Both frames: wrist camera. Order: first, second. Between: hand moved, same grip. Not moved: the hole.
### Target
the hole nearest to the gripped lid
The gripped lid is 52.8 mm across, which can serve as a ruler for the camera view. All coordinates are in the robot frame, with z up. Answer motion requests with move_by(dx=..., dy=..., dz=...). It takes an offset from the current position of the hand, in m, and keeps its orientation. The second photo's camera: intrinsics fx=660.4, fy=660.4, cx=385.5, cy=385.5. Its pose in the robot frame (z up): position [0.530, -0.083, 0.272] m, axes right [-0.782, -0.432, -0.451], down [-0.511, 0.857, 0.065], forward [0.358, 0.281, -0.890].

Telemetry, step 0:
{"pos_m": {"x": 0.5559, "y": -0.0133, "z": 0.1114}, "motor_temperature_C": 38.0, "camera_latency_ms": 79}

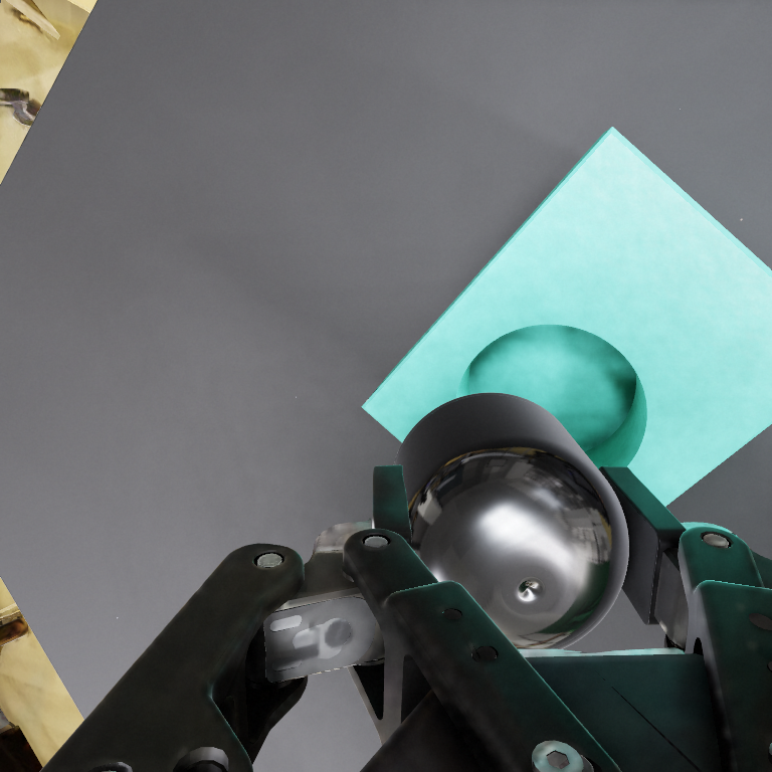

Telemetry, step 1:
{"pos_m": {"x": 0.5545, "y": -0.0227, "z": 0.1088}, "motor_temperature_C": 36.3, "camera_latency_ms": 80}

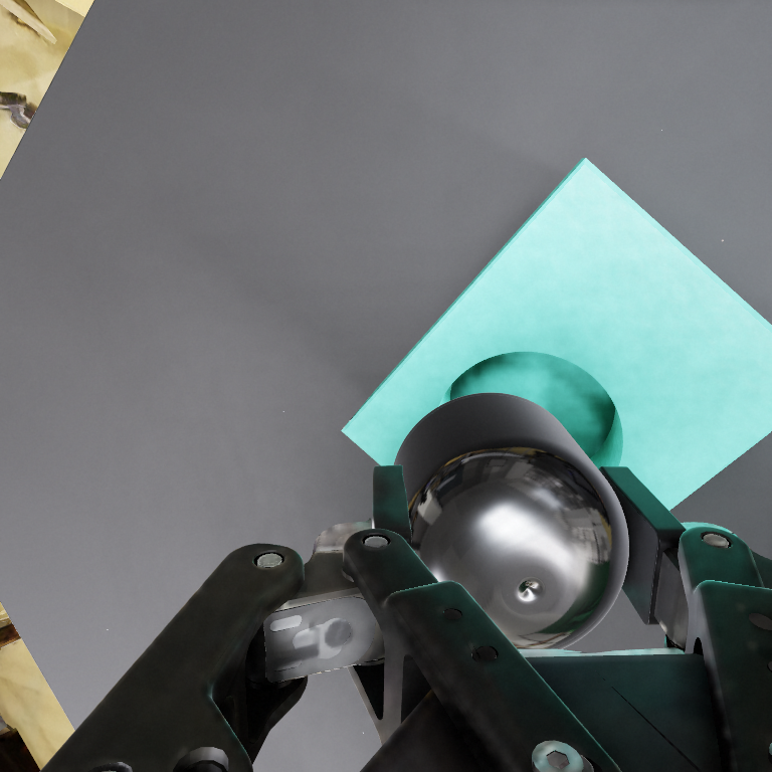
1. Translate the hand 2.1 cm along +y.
move_by(dx=0.0000, dy=0.0210, dz=0.0000)
